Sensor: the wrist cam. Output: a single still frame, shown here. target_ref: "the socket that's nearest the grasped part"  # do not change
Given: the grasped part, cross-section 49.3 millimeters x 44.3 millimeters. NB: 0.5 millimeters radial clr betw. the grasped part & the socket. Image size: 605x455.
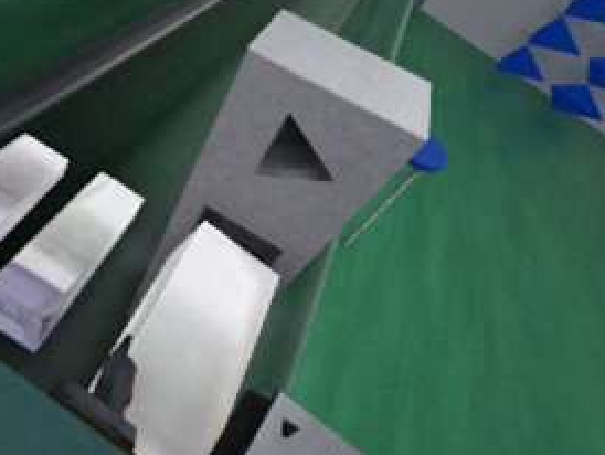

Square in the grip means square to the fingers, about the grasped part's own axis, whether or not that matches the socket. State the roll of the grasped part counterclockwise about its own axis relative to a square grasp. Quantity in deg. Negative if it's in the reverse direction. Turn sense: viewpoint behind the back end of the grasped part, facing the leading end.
3

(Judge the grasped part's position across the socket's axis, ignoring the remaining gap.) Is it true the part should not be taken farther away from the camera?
No

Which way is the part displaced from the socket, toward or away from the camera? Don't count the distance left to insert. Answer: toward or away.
toward

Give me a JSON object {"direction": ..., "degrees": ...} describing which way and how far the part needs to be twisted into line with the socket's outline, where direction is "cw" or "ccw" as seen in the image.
{"direction": "ccw", "degrees": 11}

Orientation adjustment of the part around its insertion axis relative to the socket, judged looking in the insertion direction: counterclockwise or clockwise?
counterclockwise

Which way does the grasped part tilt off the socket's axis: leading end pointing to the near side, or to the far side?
Near side

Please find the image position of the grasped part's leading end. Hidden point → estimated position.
(221,264)

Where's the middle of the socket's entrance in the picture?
(228,250)

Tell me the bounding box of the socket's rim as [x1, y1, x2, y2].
[180, 204, 283, 290]

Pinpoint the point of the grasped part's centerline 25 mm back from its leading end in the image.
(204,299)

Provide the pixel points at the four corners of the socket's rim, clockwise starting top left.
(204,204), (283,251), (249,290), (180,249)

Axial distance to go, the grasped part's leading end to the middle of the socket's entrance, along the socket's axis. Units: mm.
14.7 mm

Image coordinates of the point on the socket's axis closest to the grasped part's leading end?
(219,267)

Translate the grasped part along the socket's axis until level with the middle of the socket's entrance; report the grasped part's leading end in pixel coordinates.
(230,247)
